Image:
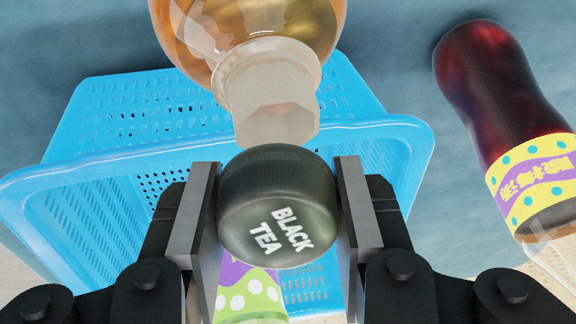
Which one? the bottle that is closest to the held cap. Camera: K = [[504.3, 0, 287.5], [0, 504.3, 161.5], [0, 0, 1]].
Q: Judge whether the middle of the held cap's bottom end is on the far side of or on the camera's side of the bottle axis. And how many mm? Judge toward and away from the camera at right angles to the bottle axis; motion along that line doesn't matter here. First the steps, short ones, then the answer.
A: Leading end at (276, 186), bottle at (277, 128)
Gap along the axis ≈ 15.0 mm
Pushed straight on, it lands at (267, 141)
Its miss has a component of 10.3 px away from the camera
Scale that way ≈ 2.24 px/mm
Offset = 10.3 / 2.24 = 4.6 mm
=> 4.6 mm to the far side
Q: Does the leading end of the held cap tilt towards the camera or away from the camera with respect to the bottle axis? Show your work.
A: Leading end at (276, 186)
10 mm back along its center line: (277, 215)
If it were straight, that would be at (283, 220)
The difference has a component of 4.8 px towards the camera
At about 1.93 px/mm, that's 4.8 / 1.93 = 2.5 mm
Its rear end leans asin(2.5 / 10) = 14° that way, so its leading end points away from the camera
=> Away
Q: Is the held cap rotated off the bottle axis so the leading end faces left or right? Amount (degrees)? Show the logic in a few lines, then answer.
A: Leading end at (276, 186)
10 mm back along its center line: (277, 215)
If it were straight, that would be at (283, 220)
The difference has a component of 5.2 px left
At about 4.06 px/mm, that's 5.2 / 4.06 = 1.3 mm
Its rear end leans asin(1.3 / 10) = 7° that way, so its leading end points right
=> 7 deg right
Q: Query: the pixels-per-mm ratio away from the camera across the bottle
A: 2.3
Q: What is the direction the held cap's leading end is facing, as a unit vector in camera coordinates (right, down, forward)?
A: [-0.03, -0.67, 0.75]
